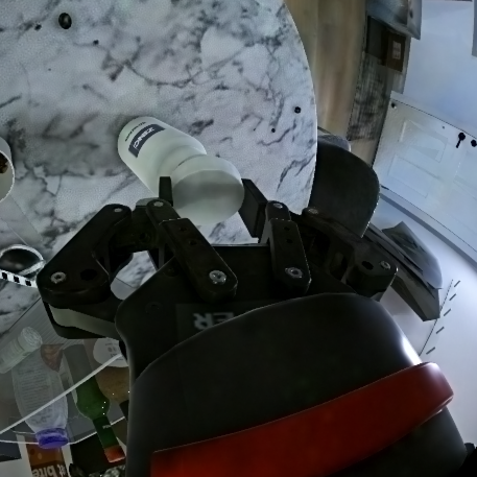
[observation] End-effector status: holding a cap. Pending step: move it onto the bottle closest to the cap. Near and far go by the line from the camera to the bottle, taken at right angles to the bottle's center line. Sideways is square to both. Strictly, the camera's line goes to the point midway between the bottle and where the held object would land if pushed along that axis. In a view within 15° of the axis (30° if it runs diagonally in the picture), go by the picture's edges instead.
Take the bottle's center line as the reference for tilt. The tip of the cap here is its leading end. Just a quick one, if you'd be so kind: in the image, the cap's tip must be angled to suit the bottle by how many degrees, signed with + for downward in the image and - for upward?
+26.5°

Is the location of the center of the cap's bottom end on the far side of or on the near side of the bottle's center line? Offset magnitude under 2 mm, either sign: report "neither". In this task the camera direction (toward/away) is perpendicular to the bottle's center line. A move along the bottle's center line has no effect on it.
near side

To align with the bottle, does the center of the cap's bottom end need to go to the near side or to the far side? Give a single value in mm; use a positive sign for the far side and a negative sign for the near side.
3.7

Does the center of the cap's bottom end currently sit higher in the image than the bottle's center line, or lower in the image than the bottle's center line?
higher

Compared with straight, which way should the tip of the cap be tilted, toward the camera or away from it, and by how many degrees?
Toward the camera, 10.8°

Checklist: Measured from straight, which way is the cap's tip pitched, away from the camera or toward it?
The tip is pitched 10.8° away from the camera.
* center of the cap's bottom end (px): [204, 186]
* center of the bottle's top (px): [195, 182]
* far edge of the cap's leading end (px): [224, 205]
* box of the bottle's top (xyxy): [168, 154, 219, 207]
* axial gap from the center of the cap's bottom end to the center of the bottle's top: 13.5 mm
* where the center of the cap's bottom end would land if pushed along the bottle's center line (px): [193, 177]
